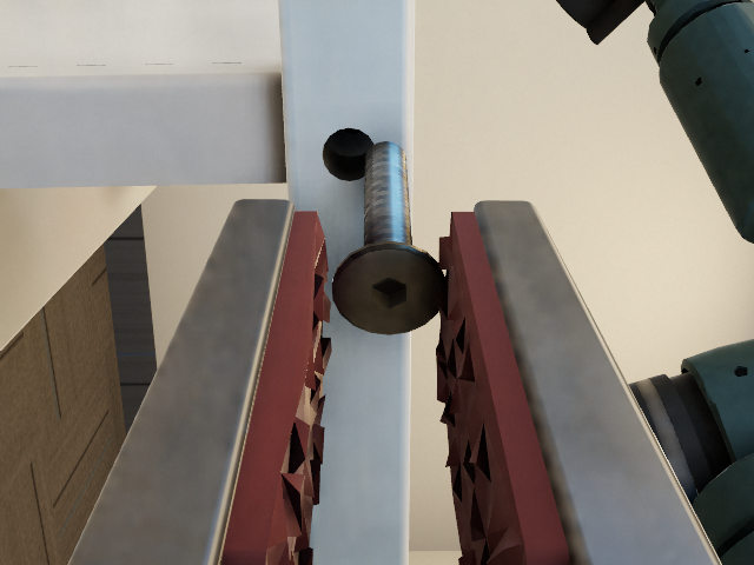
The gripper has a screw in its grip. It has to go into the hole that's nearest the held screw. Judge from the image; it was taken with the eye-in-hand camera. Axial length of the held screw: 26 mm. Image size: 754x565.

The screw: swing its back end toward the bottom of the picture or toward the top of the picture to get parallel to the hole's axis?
up
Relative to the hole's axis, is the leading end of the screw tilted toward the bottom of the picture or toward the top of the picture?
up
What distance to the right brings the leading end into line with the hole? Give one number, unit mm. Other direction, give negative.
-4
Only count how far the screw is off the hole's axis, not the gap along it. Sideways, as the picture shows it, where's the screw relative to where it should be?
Too far right
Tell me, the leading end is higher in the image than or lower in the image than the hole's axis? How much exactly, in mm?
0 mm
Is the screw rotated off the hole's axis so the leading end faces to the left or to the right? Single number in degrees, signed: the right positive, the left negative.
1.0
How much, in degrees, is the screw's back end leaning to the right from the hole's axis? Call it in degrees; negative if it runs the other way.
-1.0
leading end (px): (385,157)
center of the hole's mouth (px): (349,154)
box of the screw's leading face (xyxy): [365, 138, 406, 175]
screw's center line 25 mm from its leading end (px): (389,287)
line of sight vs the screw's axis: 27.9 degrees
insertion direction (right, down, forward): [-0.02, -0.39, 0.92]
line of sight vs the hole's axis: 13.9 degrees
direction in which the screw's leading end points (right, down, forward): [0.00, -0.60, 0.80]
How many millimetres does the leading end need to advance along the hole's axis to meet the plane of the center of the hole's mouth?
Can't tell exactly when looking along the axis: probably 0 to 9 mm. A side view would help.
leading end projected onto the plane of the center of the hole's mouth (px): (384,152)
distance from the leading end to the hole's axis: 4 mm
